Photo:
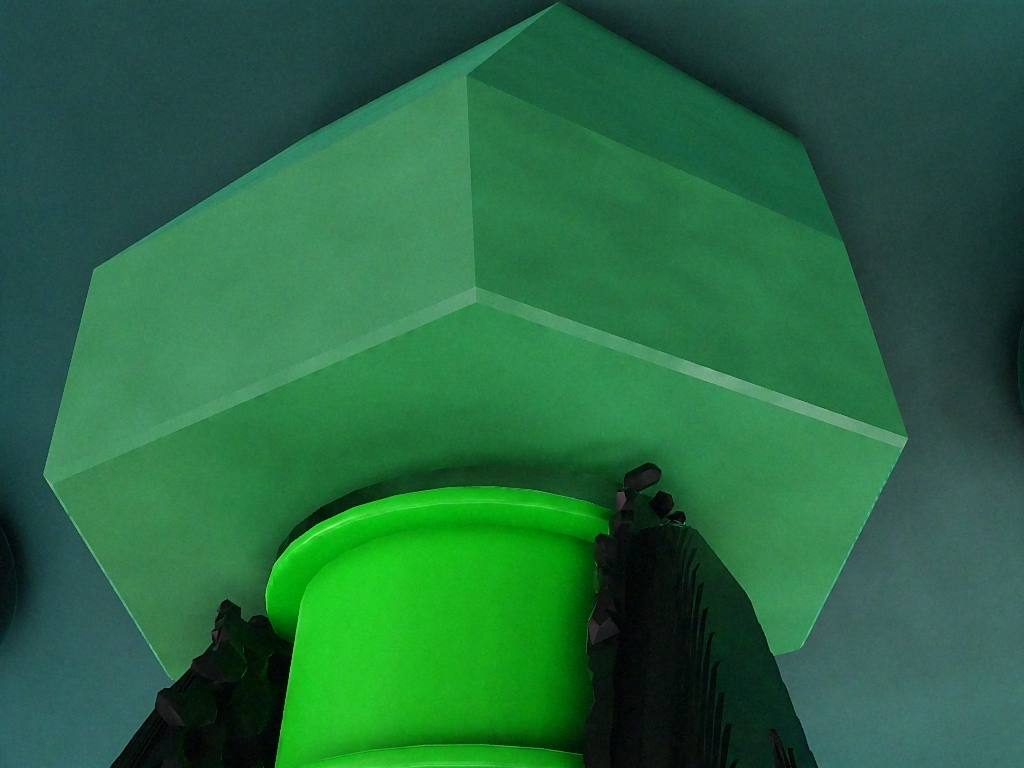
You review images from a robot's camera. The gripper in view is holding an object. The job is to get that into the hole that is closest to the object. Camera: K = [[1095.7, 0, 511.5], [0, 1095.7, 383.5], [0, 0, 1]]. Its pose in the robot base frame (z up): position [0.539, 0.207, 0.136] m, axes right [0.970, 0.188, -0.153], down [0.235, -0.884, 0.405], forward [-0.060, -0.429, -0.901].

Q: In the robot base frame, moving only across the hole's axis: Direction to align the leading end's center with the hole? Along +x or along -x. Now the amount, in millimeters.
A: +x, 0.4 mm

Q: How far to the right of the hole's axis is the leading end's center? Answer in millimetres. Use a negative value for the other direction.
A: 0.1

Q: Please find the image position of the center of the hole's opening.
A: (485, 580)

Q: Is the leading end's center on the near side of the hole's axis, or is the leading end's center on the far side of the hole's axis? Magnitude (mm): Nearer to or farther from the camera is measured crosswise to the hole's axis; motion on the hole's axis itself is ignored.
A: Near side, 4.6 mm

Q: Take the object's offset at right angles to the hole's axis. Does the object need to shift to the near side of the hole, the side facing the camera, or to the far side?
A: far

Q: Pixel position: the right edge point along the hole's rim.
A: (694, 570)

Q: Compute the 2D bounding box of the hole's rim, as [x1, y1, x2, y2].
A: [273, 465, 696, 665]

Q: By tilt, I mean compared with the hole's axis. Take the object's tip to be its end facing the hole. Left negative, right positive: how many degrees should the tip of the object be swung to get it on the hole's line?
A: -3.9°

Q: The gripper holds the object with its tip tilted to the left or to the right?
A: The tip is tilted to the right.

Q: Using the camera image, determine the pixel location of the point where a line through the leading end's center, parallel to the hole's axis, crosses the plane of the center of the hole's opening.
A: (485, 553)

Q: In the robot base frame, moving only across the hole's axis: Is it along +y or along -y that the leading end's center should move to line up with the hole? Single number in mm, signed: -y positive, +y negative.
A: 4.1

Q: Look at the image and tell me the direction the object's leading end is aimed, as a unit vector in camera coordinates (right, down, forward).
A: [0.02, -0.76, 0.65]

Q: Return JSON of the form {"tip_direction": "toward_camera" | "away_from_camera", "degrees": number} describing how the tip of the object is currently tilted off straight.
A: {"tip_direction": "away_from_camera", "degrees": 3.0}

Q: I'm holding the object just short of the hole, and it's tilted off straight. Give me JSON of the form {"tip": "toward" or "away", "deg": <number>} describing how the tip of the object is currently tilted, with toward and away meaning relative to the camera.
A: {"tip": "away", "deg": 3.0}

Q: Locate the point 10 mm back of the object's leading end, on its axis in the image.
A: (483, 715)

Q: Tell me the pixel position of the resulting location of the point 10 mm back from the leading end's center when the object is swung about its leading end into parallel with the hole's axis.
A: (493, 717)

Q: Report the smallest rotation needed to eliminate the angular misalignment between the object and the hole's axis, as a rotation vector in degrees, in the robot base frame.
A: [2, 4, 1]

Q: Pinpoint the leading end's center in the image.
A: (487, 595)
